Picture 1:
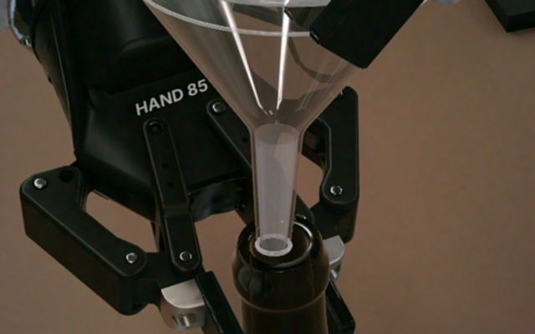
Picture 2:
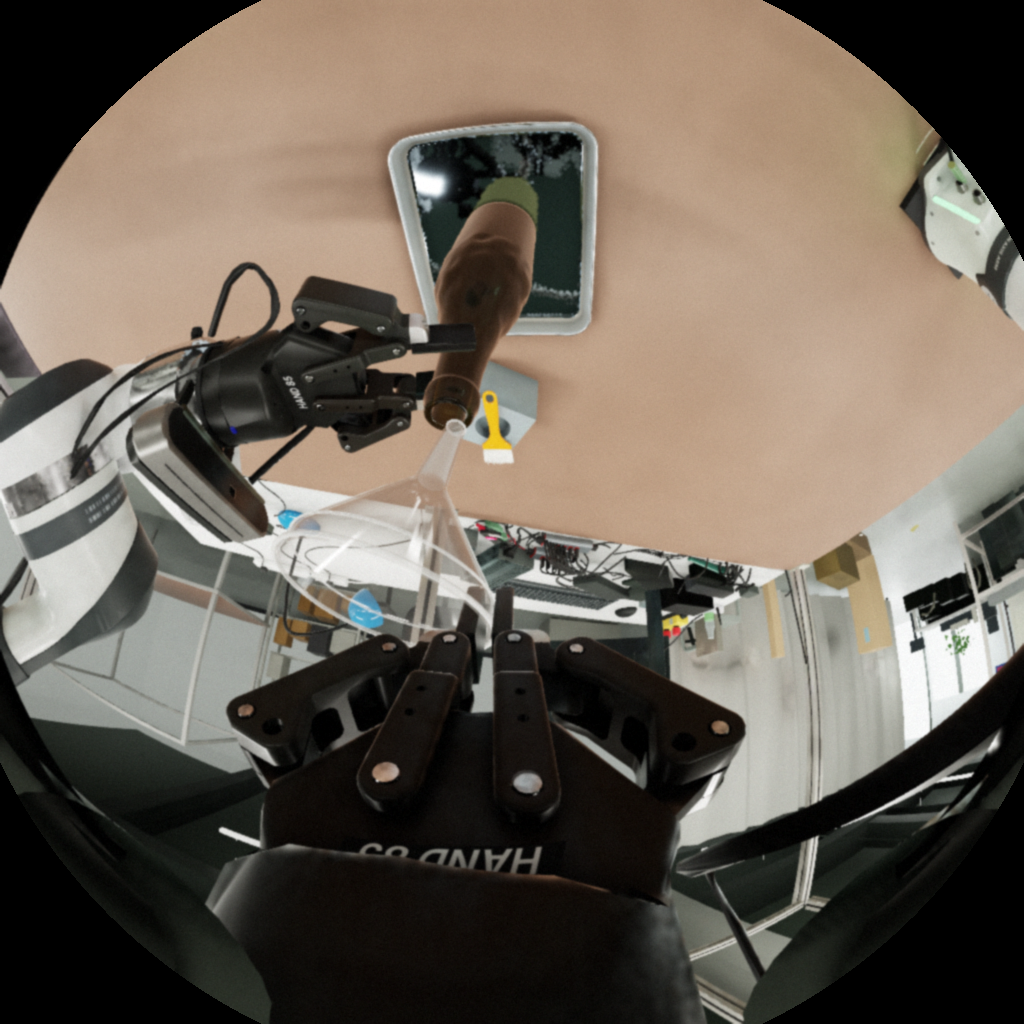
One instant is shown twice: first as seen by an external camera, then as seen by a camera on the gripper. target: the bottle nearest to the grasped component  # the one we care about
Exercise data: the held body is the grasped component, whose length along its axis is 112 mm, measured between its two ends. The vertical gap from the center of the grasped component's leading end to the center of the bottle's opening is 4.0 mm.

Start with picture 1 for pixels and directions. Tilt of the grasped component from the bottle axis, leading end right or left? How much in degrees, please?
Left, 4°

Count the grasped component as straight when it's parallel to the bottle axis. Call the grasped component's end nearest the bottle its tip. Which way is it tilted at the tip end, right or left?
left

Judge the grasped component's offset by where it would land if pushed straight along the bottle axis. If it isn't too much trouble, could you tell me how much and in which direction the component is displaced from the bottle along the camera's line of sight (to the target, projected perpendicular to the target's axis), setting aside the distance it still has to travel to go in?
6.5 mm toward the camera

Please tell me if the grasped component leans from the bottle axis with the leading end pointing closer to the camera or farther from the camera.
Closer

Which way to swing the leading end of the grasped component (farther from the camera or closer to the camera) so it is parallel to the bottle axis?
Farther

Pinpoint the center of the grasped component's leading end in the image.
(273, 246)

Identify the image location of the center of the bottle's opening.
(278, 241)

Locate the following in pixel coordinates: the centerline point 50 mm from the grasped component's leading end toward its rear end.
(277, 113)

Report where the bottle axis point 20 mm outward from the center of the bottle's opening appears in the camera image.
(276, 197)

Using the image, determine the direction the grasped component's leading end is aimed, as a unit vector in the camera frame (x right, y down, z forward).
[-0.02, 0.86, 0.51]

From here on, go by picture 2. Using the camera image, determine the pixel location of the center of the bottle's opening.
(448, 416)

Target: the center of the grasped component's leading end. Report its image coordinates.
(456, 426)

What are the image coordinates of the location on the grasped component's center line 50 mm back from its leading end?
(425, 492)

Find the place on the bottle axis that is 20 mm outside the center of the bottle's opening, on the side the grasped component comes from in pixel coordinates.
(441, 443)

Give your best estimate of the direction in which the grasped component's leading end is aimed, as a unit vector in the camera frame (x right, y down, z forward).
[0.21, -0.77, 0.60]

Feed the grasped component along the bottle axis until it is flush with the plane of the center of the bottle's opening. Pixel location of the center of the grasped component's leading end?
(457, 421)

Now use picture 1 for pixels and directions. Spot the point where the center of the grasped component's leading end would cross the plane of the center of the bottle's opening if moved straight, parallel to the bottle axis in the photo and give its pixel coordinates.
(274, 255)
